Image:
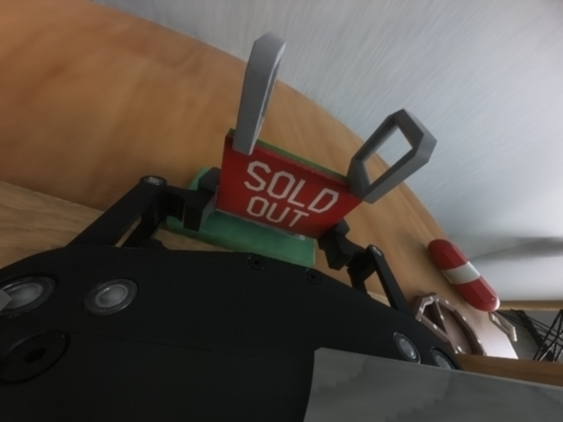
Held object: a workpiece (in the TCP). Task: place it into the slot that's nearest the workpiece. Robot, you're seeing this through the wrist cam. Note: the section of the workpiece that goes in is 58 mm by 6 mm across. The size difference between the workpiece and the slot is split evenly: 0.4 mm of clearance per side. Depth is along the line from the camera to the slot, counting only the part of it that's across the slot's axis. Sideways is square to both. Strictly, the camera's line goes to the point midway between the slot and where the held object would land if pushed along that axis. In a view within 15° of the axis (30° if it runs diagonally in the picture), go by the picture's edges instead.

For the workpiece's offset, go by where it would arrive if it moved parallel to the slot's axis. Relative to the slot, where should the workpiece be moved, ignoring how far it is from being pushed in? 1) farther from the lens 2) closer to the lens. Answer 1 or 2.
1
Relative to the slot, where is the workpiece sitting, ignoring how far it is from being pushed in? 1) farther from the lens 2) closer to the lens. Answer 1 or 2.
2
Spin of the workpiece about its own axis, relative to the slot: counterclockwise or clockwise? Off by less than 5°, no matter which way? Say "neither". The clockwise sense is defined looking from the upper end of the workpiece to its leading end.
neither
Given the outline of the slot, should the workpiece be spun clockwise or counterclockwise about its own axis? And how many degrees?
clockwise, 1°
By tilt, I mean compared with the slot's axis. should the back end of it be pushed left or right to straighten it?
right
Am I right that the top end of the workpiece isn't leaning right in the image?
Yes
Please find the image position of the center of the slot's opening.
(256, 218)
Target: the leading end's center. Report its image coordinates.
(270, 220)
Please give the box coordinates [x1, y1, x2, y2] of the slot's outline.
[204, 197, 300, 238]
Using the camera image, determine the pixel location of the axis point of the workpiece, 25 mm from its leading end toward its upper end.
(287, 192)
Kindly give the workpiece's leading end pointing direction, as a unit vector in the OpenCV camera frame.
[-0.36, 0.55, 0.75]
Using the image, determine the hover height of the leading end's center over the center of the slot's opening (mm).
8.3 mm
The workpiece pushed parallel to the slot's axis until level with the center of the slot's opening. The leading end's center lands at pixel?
(265, 227)
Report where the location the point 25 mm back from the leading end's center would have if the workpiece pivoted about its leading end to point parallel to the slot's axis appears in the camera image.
(289, 193)
